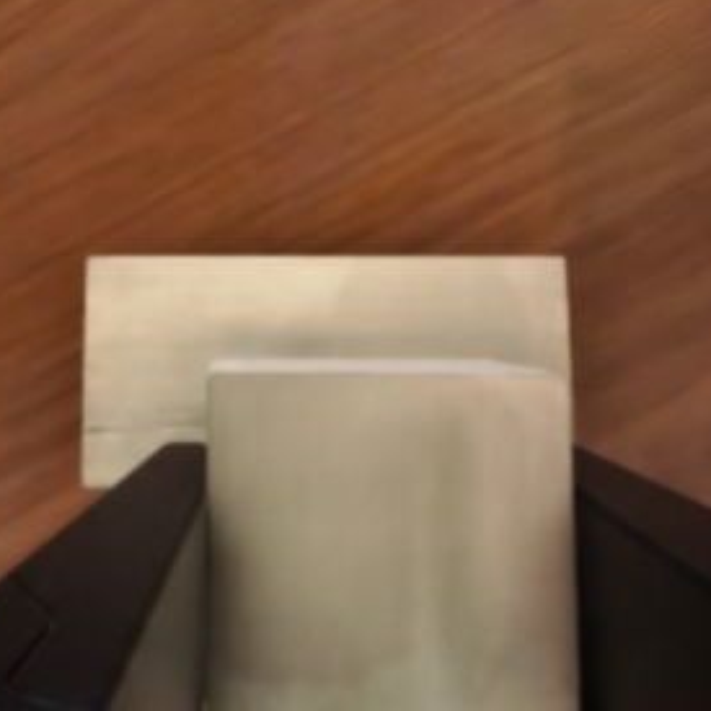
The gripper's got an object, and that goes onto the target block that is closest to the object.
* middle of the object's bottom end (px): (351, 499)
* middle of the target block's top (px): (323, 371)
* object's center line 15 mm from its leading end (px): (369, 525)
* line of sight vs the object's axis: 11°
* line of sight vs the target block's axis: 3°
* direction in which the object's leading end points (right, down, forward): [0.05, 0.09, 0.99]
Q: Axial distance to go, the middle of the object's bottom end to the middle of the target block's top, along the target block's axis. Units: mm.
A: Hard to tell from nearly end-on: probably 16 to 31 mm. A side view would help.
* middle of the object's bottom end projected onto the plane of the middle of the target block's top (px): (340, 488)
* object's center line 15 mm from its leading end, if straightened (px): (362, 511)
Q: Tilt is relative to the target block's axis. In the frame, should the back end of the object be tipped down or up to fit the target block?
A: up
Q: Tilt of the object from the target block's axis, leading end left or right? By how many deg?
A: 2° left
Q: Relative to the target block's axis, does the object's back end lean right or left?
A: right
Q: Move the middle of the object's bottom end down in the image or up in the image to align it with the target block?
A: up
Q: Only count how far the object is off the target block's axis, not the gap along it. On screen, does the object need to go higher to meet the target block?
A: Yes
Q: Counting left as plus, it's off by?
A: -2 mm
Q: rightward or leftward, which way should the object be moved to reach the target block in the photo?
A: leftward
